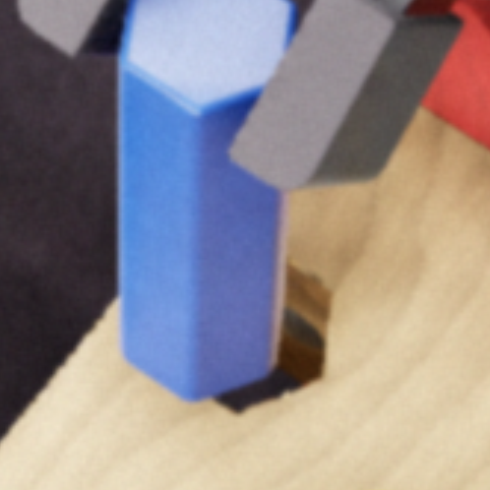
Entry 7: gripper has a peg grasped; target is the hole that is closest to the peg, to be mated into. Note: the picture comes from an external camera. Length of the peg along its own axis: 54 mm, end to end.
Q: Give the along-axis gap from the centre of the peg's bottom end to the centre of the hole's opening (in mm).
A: 2.2

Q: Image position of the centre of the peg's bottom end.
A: [201, 330]

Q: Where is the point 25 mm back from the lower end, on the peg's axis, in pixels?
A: [205, 199]

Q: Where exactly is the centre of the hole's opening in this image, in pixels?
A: [246, 324]

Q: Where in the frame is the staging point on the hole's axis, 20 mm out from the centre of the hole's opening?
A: [239, 240]

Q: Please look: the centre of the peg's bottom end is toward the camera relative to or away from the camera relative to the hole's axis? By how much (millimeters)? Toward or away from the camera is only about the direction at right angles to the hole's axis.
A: 1.1 mm toward

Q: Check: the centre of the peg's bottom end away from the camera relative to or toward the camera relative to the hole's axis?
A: Toward

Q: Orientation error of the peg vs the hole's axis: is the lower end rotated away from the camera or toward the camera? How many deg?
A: 5° toward

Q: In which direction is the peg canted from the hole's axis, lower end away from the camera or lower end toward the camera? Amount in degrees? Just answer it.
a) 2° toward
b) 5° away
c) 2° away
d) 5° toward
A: d

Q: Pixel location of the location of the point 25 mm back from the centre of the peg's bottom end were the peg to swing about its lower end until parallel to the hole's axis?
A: [191, 223]
